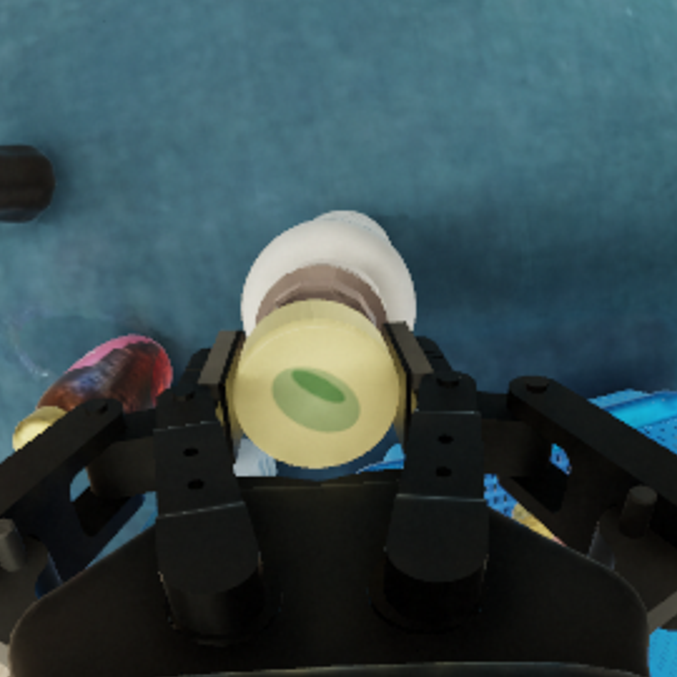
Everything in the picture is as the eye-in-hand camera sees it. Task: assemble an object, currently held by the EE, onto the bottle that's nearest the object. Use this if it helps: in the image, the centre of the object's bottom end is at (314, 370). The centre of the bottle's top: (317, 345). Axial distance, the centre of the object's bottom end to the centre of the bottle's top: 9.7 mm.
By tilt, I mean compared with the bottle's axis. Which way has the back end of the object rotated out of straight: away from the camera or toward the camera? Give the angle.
Away from the camera, 4°

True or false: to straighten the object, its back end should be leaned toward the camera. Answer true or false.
true

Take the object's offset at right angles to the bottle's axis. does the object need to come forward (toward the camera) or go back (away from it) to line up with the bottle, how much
forward, 4 mm

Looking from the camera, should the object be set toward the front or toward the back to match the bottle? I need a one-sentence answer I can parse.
It should be set toward the front.

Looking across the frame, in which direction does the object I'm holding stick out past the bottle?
To the right.

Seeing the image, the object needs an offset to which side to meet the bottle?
The left

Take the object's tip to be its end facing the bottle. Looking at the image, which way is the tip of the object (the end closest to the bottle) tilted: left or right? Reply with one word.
left

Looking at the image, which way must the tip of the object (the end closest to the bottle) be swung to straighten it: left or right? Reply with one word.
right

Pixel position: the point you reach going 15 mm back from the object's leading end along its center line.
(316, 395)

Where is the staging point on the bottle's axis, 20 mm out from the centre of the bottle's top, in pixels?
(310, 366)

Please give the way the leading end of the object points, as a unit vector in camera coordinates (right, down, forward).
[-0.02, -0.27, 0.96]

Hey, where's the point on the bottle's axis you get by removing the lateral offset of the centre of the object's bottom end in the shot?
(314, 355)

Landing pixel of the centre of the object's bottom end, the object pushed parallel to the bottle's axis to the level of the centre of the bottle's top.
(317, 359)

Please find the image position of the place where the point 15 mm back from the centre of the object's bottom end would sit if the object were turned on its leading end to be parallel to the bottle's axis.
(309, 389)

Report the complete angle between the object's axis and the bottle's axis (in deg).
9°
